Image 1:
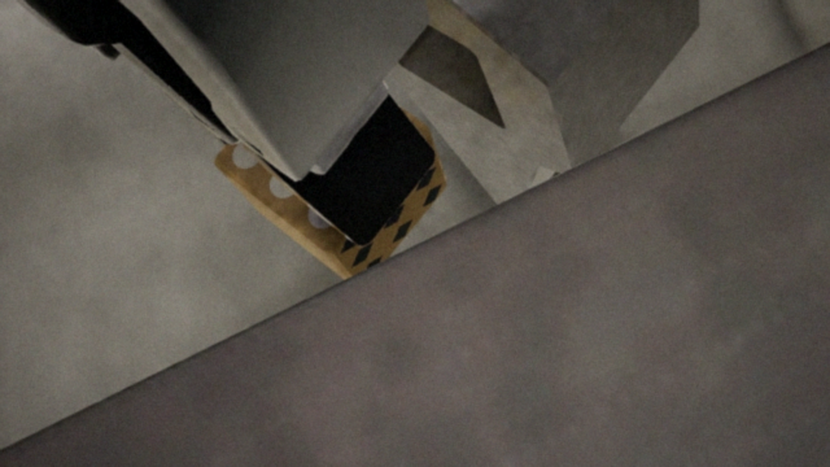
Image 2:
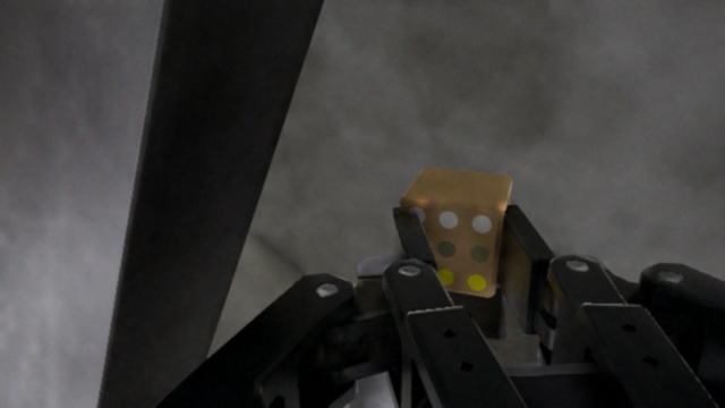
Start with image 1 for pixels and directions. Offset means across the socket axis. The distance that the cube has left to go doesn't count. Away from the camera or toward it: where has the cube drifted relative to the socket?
Toward it

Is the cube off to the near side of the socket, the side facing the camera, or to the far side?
near

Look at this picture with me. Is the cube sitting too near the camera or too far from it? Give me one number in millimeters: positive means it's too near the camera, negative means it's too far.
+2.9 mm
